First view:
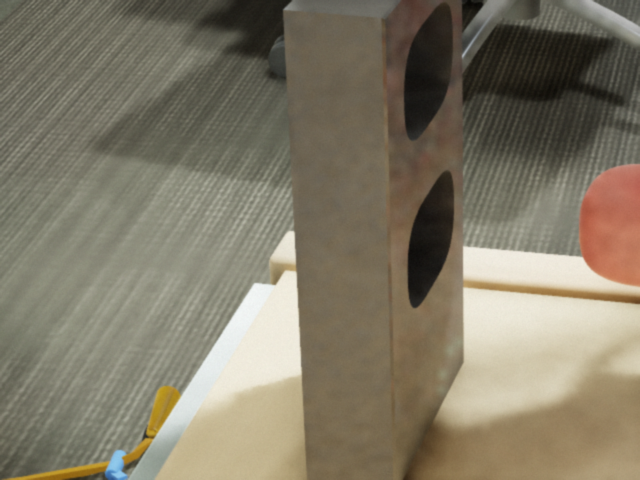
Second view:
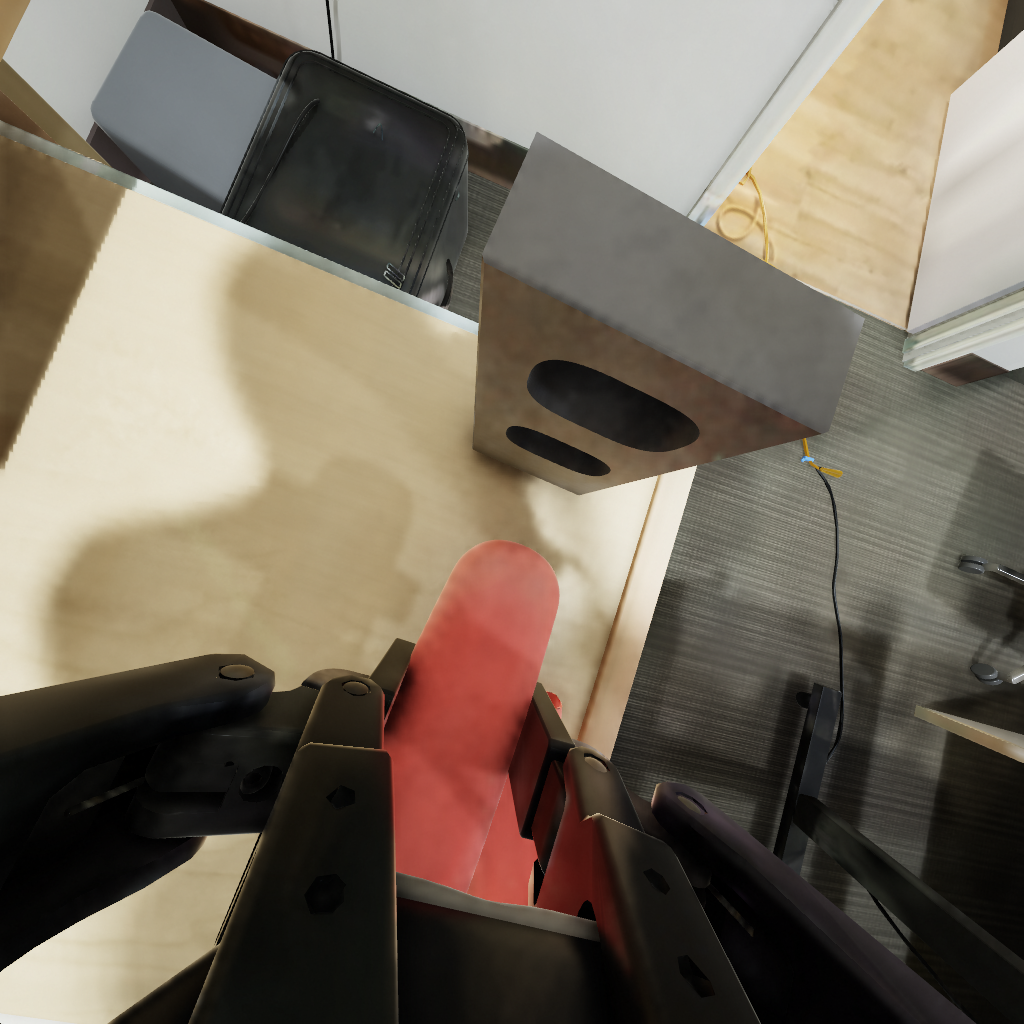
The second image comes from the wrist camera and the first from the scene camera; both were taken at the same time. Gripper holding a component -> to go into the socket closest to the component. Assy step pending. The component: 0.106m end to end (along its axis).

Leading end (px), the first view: (581, 217)
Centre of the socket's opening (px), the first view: (431, 238)
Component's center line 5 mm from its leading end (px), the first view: (603, 219)
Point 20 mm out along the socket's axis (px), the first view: (516, 248)
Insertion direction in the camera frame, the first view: [-0.95, -0.11, 0.30]
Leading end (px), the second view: (522, 544)
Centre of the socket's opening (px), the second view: (556, 453)
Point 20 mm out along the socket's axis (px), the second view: (536, 504)
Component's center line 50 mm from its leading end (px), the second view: (462, 699)
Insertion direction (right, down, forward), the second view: [0.37, -0.92, 0.09]
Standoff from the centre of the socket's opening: 35.0 mm
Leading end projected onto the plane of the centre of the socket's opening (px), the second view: (562, 444)
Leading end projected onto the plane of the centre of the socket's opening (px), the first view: (429, 200)

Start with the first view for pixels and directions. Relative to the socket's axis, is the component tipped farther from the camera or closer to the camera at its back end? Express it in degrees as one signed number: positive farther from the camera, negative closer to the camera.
0

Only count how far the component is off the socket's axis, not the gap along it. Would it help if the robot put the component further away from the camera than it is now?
Yes

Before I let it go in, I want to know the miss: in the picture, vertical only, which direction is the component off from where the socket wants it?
Up

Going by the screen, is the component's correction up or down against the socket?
The correction is down on the screen.

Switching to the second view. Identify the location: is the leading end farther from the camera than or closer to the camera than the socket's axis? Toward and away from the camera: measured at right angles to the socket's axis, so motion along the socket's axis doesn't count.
Closer
